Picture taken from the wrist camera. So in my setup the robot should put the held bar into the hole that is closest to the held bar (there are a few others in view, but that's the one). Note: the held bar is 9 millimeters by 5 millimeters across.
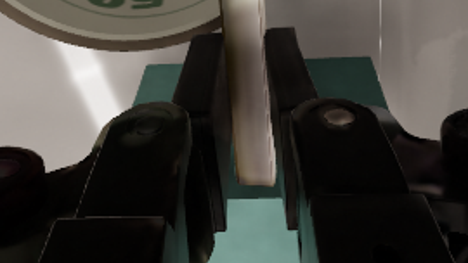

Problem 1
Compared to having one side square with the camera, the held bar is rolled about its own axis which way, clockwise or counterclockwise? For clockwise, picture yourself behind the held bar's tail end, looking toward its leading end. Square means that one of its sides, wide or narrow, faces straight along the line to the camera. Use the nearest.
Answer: Clockwise
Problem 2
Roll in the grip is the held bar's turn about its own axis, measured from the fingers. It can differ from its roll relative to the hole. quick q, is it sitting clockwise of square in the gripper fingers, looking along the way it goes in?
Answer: yes
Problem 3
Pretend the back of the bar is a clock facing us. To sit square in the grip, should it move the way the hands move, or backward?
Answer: It should move backward, 8°.
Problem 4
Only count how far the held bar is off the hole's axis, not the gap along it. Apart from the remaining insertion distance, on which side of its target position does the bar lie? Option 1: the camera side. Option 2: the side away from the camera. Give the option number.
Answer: 1
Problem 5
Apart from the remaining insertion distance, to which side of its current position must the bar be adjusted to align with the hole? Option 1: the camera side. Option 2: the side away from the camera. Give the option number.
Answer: 2
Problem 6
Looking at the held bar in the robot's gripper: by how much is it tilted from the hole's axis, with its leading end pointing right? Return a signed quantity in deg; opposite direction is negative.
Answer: 1
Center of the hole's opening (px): (255, 168)
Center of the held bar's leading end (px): (256, 178)
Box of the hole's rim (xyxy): [234, 158, 276, 178]
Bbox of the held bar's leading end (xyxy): [236, 169, 276, 187]
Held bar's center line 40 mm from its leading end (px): (244, 29)
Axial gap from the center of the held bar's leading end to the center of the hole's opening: 2.4 mm
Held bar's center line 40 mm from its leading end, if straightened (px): (246, 28)
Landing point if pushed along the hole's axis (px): (257, 186)
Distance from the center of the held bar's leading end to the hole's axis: 6.1 mm
